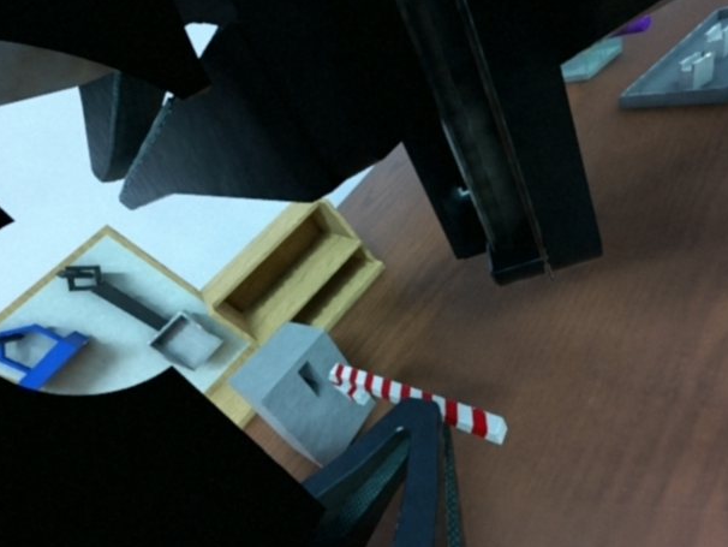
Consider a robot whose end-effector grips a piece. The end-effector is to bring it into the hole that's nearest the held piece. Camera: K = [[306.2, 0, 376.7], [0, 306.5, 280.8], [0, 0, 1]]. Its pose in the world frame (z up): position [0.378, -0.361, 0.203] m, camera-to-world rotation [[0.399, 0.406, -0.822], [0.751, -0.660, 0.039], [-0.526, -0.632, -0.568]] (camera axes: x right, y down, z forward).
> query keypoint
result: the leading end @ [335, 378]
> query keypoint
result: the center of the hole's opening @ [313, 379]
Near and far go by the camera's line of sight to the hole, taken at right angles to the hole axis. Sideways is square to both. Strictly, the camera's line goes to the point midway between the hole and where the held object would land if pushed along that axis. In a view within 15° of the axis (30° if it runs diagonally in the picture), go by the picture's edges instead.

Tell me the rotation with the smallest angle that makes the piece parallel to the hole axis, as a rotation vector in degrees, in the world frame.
[0, 1, 1]
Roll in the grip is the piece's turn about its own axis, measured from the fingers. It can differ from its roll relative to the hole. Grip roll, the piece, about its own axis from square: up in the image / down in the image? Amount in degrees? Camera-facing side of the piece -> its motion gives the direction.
Down, 1°
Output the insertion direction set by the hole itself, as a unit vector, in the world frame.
[-0.86, -0.51, 0.00]
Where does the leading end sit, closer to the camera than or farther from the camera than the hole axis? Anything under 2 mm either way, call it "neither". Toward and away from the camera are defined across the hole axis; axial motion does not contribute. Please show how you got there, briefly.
Leading end at [335, 378], hole at [313, 379]
Gap along the axis ≈ 33.0 mm
Pushed straight in, it lands at [302, 366]
Its miss has a component of 14.8 px closer to the camera
Scale that way ≈ 1.21 px/mm
Offset = 14.8 / 1.21 = 12.2 mm
So: Closer
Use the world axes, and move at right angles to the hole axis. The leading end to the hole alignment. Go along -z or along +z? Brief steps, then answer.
Move down in the image ≈ 5.3 mm, along [0.50, -0.84, -0.19]
Move farther from the camera ≈ 12.2 mm, along [-0.10, 0.16, -0.98]
z: 5.3 × -0.19 + 12.2 × -0.98 = -13.0 mm
So: -z
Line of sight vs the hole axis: 39°
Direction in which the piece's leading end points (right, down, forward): [-0.71, -0.02, 0.70]
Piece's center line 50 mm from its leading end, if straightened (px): [404, 403]
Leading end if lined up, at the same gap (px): [346, 392]
